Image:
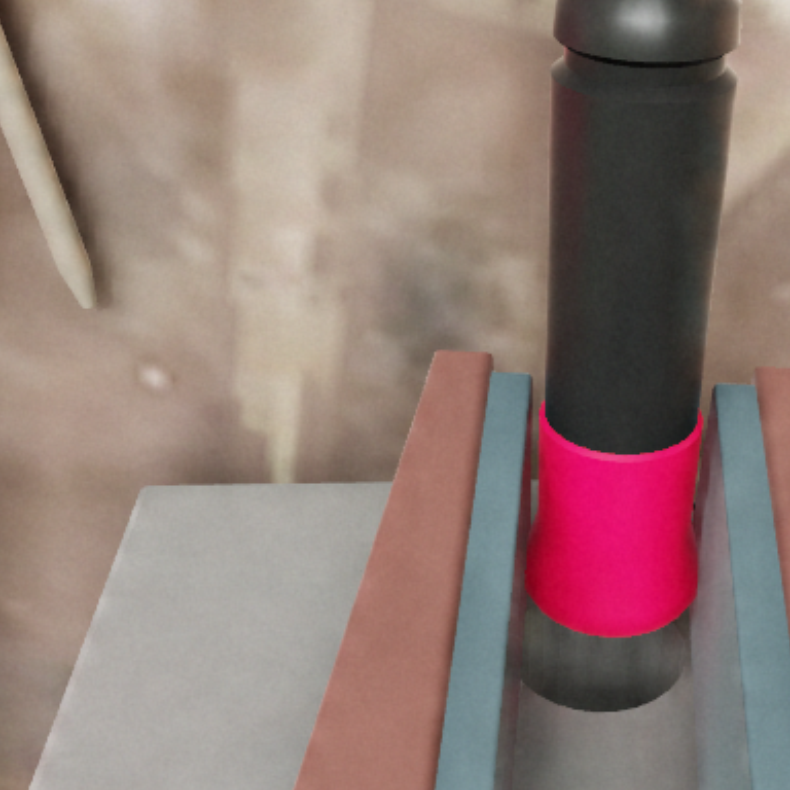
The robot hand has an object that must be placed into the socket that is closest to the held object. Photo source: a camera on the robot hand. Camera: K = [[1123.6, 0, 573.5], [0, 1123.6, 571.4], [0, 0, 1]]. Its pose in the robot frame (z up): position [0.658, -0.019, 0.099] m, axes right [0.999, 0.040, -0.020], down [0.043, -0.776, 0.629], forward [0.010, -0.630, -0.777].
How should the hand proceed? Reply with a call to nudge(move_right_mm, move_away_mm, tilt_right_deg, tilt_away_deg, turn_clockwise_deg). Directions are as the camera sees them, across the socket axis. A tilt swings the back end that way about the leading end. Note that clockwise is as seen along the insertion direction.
nudge(-0.7, 2.1, 1, 1, 0)
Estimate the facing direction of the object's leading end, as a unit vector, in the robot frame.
[0.01, -1.00, -0.01]
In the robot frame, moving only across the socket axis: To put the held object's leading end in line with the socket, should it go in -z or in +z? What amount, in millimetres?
-z, 2.1 mm
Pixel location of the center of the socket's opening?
(596, 647)
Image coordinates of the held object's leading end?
(610, 580)
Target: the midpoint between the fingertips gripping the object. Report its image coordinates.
(615, 490)
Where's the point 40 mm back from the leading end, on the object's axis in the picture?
(645, 53)
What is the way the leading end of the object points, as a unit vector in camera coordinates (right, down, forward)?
[-0.03, 0.77, 0.64]
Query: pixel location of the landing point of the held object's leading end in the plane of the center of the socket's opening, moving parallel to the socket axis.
(603, 664)
